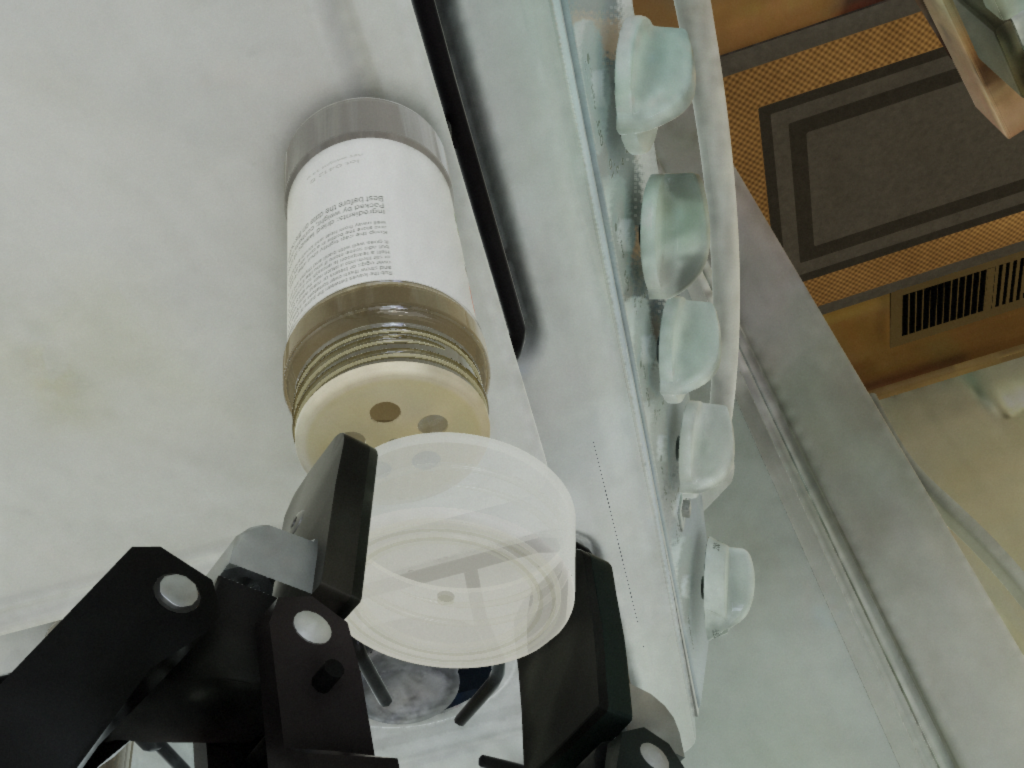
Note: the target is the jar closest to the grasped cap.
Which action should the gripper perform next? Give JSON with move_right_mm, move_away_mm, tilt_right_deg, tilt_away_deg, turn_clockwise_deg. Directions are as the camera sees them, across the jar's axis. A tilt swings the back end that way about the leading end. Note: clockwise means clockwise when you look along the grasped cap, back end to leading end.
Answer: {"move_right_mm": -9.7, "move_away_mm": 5.4, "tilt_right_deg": 11, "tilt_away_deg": 1, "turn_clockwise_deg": 0}
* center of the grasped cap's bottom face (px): [454, 517]
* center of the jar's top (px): [394, 443]
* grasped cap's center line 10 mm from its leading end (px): [449, 561]
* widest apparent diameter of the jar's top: 197 px
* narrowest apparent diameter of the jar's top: 137 px
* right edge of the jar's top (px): [491, 431]
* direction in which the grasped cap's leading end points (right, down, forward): [0.05, -0.67, 0.74]
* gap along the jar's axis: 25.7 mm
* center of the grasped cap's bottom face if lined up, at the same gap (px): [404, 543]
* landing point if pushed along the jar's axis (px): [440, 418]
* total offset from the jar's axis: 11.1 mm
